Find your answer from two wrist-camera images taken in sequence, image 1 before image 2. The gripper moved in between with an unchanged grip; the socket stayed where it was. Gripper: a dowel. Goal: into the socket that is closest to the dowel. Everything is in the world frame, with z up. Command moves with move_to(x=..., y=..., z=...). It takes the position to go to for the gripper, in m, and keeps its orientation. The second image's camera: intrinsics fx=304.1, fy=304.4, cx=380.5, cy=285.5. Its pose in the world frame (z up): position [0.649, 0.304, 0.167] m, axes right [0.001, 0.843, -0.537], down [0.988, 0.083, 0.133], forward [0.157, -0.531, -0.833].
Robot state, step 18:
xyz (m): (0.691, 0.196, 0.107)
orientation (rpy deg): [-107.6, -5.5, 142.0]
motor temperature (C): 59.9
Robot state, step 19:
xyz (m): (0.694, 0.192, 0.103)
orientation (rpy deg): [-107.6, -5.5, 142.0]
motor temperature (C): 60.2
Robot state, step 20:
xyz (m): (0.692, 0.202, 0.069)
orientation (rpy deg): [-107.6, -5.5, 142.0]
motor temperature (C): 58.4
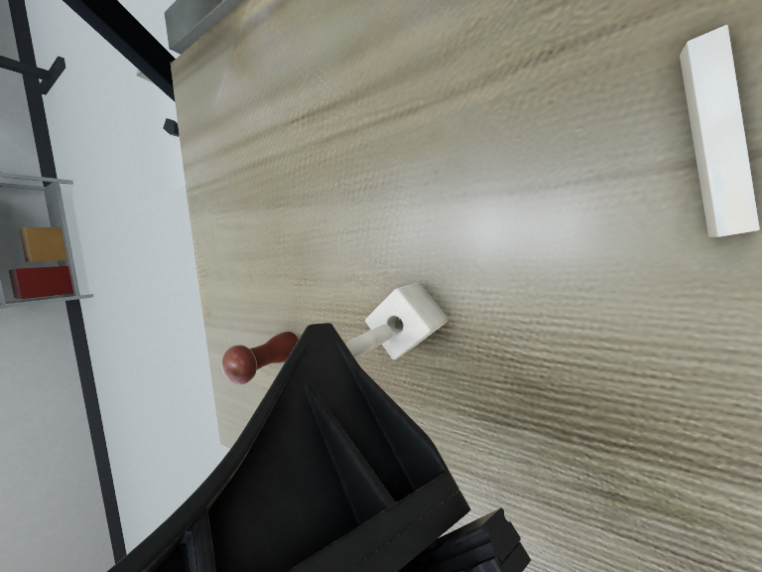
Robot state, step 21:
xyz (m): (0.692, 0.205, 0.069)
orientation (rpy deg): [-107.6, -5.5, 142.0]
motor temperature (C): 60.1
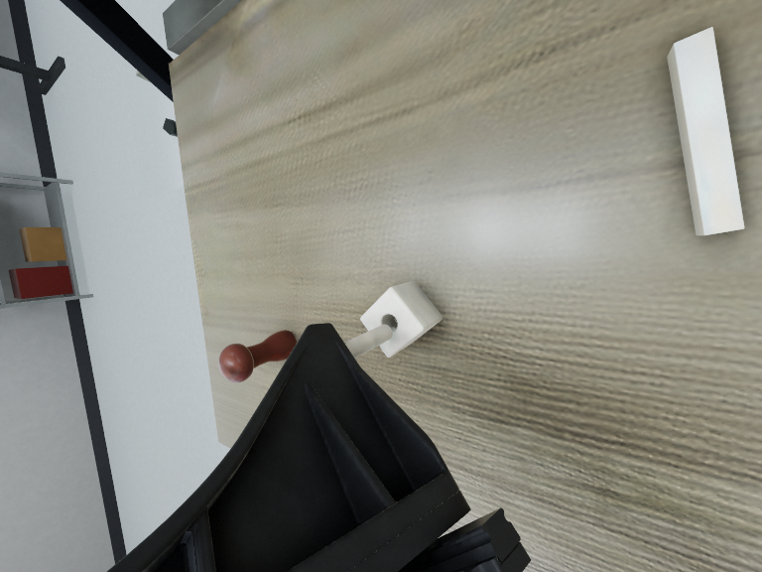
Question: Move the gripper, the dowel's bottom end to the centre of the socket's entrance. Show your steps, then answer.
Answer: Now at (0.692, 0.205, 0.069)
Move by (-0.004, 0.000, -0.003)
x: 0.692 - 0.004 = 0.688
y: 0.205 + 0.000 = 0.205
z: 0.069 - 0.003 = 0.066
=> move_to(x=0.688, y=0.205, z=0.066)
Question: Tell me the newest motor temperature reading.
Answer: 60.1 C
